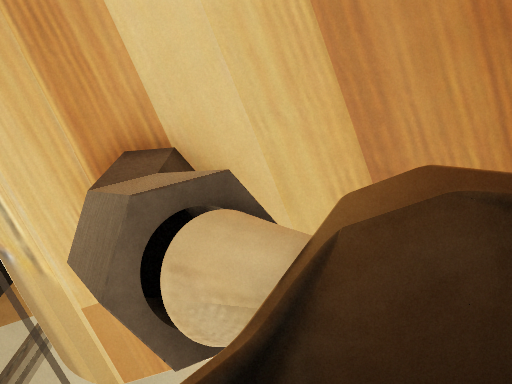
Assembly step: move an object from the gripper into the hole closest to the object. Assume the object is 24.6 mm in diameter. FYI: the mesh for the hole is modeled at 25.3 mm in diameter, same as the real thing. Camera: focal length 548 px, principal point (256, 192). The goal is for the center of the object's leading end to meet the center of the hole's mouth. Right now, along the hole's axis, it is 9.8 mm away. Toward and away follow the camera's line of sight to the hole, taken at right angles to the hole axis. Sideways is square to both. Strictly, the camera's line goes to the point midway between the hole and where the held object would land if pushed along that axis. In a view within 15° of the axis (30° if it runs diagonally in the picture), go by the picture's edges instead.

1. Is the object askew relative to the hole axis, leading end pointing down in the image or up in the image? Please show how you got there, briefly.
Leading end at (223, 276)
10 mm back along its center line: (250, 281)
If it were straight, that would be at (245, 286)
The difference has a component of 6.4 px up in the image
At about 6.09 px/mm, that's 6.4 / 6.09 = 1.1 mm
Its back end leans asin(1.1 / 10) = 6° that way, so its leading end points down in the image
Answer: Down
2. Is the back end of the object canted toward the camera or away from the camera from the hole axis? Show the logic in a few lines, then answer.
Leading end at (223, 276)
10 mm back along its center line: (250, 281)
If it were straight, that would be at (245, 286)
The difference has a component of 2.6 px away from the camera
At about 5.41 px/mm, that's 2.6 / 5.41 = 0.5 mm
Its back end leans asin(0.5 / 10) = 3° that way, so its leading end points toward the camera
Answer: Away
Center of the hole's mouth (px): (203, 269)
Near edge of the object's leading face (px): (164, 251)
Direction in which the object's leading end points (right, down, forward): [-0.50, 0.06, 0.87]
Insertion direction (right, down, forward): [-0.42, -0.02, 0.91]
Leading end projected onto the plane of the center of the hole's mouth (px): (205, 269)
